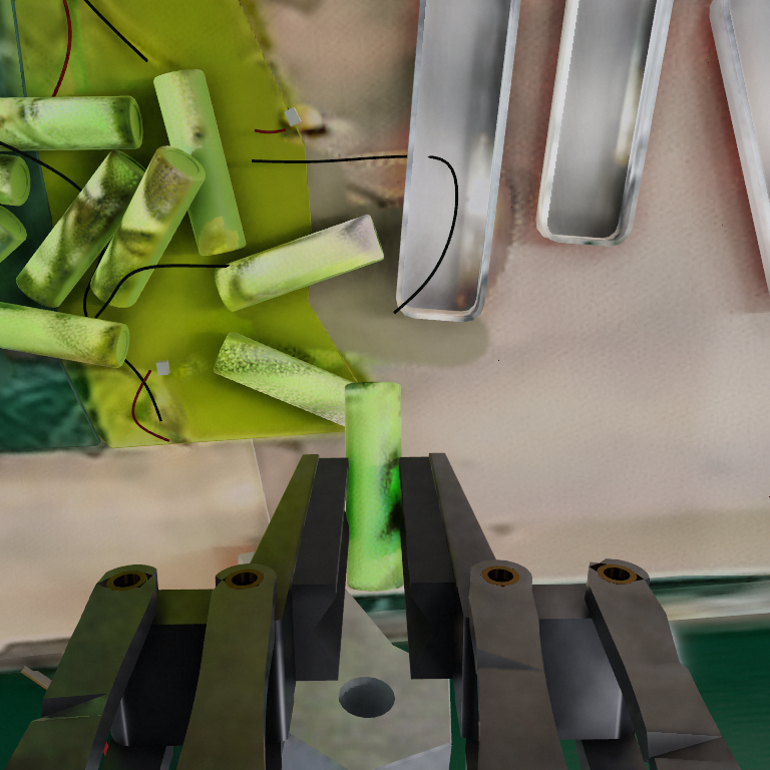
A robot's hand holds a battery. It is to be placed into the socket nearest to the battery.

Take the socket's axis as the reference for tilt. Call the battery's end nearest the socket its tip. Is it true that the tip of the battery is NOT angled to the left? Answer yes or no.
yes
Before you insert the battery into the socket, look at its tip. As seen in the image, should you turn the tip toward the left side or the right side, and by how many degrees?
The left side, 5 degrees
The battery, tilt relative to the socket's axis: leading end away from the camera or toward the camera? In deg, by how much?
Toward, 23 deg
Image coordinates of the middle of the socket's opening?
(366, 696)
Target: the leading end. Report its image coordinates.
(375, 586)
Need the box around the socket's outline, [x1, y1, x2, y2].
[338, 676, 394, 717]
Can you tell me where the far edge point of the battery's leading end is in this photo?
(377, 580)
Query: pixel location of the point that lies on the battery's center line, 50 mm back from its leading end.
(372, 391)
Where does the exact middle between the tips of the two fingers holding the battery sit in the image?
(374, 494)
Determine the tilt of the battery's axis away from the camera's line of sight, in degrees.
79 deg
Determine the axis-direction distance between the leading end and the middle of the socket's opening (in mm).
34 mm
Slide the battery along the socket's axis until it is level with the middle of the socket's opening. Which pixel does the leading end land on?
(367, 696)
